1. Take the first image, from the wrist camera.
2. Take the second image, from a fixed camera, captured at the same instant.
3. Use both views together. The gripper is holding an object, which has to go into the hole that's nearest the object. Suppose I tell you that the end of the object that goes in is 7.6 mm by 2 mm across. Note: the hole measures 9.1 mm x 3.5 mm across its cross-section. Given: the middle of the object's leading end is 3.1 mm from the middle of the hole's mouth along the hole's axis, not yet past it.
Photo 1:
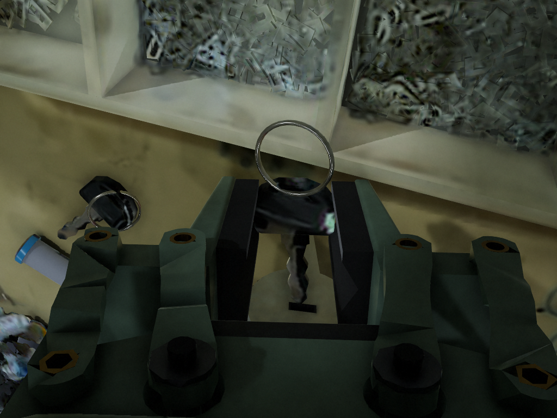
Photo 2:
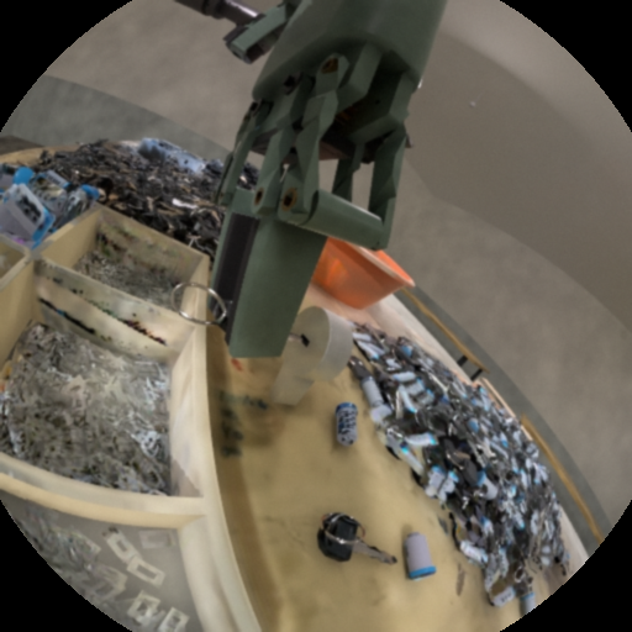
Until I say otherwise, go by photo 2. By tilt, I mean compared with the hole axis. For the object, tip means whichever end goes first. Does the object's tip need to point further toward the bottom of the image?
Yes
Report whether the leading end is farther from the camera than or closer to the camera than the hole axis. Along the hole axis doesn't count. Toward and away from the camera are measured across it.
Closer
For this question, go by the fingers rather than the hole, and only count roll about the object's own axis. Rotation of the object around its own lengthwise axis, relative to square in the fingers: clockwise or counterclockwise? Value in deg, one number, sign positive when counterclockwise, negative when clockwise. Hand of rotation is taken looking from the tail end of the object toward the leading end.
-6
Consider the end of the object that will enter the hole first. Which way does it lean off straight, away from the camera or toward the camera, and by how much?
Away from the camera, 11°
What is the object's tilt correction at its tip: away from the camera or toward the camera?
The tip needs 11° toward the camera.
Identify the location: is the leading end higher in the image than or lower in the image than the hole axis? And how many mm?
0 mm
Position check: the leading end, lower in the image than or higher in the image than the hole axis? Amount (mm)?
0 mm
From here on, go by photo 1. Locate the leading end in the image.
x=299, y=301
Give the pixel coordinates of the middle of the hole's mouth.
x=302, y=307
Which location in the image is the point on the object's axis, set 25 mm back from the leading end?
x=296, y=252
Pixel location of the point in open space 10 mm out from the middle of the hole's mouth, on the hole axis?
x=306, y=288
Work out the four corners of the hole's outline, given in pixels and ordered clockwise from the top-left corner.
x=290, y=302, x=314, y=305, x=314, y=312, x=290, y=309
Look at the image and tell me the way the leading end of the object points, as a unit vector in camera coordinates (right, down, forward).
[0.07, 0.78, 0.62]
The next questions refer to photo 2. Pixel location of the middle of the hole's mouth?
x=304, y=340
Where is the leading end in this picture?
x=301, y=339
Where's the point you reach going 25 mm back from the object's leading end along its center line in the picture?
x=268, y=329
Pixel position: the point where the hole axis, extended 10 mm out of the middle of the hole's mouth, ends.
x=290, y=335
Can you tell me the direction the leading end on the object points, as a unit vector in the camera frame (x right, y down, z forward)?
[0.63, 0.27, 0.73]
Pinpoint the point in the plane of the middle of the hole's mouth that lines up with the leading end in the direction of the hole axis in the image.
x=305, y=341
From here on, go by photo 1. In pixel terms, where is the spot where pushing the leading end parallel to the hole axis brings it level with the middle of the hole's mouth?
x=298, y=307
